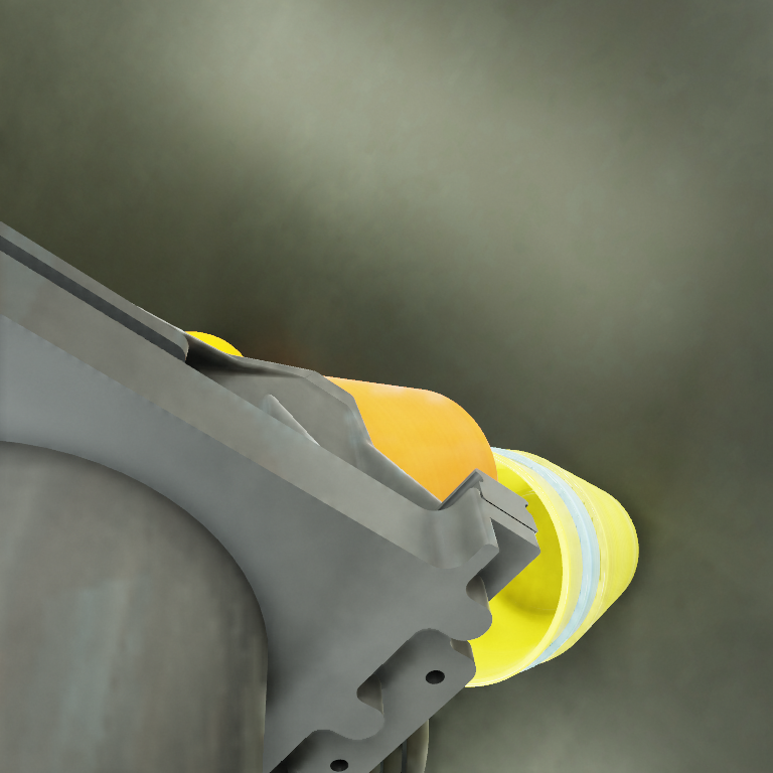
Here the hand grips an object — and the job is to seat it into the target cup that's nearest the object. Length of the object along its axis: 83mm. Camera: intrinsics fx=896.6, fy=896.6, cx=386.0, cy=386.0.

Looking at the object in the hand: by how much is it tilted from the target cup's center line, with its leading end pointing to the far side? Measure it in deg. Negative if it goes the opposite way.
-5
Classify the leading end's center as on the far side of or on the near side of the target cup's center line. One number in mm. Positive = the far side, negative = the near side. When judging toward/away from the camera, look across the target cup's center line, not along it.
-4.0
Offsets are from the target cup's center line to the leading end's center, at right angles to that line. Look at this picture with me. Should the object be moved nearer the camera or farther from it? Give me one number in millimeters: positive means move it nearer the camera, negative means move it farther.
-4.0 mm
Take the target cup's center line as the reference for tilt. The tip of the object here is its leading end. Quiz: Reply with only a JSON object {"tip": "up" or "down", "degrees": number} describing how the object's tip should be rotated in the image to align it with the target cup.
{"tip": "down", "degrees": 9}
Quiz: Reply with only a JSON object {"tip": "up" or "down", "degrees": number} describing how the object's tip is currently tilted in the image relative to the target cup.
{"tip": "up", "degrees": 9}
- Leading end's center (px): (421, 478)
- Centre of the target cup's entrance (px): (455, 564)
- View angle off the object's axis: 35°
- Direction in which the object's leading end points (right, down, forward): [0.58, -0.07, 0.81]
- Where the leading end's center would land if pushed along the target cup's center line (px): (461, 479)
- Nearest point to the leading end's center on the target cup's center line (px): (414, 570)
